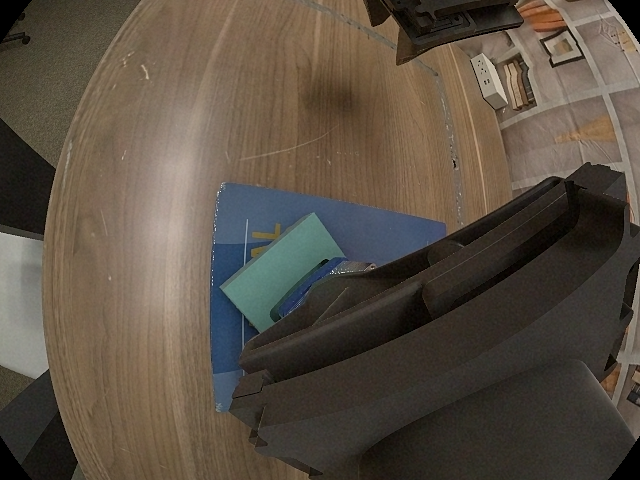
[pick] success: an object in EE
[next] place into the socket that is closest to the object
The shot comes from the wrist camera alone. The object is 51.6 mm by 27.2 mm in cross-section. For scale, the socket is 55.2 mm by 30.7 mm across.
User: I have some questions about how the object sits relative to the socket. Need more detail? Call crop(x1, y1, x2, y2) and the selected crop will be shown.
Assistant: crop(240, 190, 430, 380)
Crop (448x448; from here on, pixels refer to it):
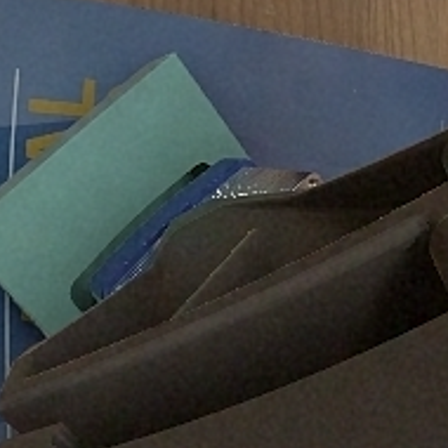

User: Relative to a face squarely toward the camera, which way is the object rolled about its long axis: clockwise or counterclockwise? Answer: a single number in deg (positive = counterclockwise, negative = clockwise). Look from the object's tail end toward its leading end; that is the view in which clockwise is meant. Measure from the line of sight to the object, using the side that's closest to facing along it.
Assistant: -29

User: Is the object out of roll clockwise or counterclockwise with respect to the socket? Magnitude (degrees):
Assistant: Clockwise, 1°

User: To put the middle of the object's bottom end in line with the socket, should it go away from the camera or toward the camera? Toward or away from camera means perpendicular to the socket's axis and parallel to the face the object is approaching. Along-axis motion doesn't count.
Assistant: Away

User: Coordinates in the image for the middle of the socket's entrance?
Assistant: (168, 258)

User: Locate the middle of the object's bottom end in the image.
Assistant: (182, 249)

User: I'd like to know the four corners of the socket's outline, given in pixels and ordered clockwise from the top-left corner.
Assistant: (59, 288), (202, 152), (260, 231), (132, 366)

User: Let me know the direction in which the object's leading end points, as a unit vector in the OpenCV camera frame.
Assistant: [-0.45, 0.02, 0.89]

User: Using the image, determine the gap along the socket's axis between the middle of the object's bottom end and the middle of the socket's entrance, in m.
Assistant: 0.009 m

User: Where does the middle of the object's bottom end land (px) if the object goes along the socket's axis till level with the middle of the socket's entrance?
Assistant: (167, 245)
